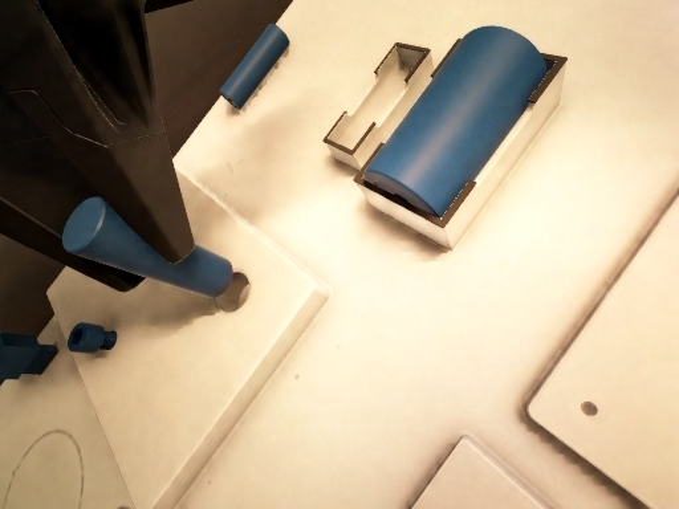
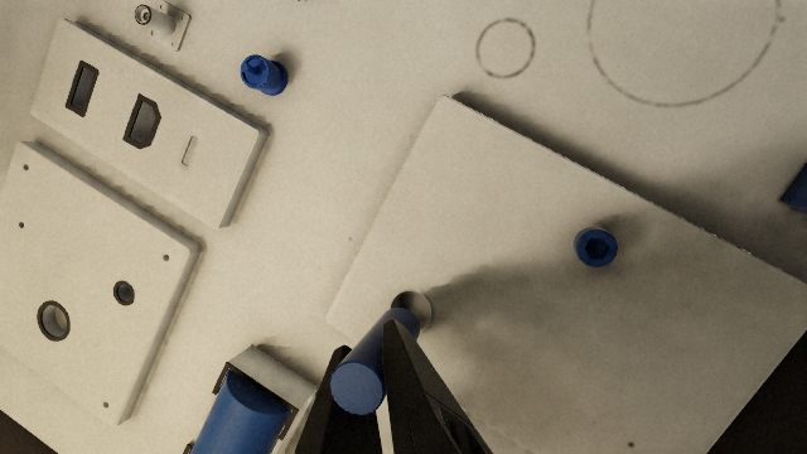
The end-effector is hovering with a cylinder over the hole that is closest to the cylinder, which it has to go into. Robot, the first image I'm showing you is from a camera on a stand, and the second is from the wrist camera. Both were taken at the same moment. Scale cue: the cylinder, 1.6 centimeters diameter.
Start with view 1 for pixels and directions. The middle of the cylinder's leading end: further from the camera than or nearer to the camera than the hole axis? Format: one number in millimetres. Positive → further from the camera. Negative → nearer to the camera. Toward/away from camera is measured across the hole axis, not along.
-1.3
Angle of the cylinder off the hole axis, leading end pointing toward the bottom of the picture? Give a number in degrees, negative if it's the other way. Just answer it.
0.7
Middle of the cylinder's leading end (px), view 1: (216, 277)
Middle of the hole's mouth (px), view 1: (232, 291)
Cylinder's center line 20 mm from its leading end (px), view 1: (173, 260)
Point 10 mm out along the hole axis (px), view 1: (214, 285)
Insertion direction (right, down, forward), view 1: [0.42, 0.33, 0.84]
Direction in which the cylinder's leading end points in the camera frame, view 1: [0.41, 0.34, 0.84]
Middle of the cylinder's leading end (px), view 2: (399, 327)
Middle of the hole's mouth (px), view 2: (410, 311)
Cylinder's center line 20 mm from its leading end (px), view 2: (385, 347)
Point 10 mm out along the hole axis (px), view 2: (405, 319)
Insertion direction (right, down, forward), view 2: [0.23, -0.12, 0.97]
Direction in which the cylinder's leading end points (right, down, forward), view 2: [0.24, -0.13, 0.96]
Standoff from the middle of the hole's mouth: 11.8 mm
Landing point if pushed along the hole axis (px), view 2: (406, 317)
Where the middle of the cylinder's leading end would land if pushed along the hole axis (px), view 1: (237, 285)
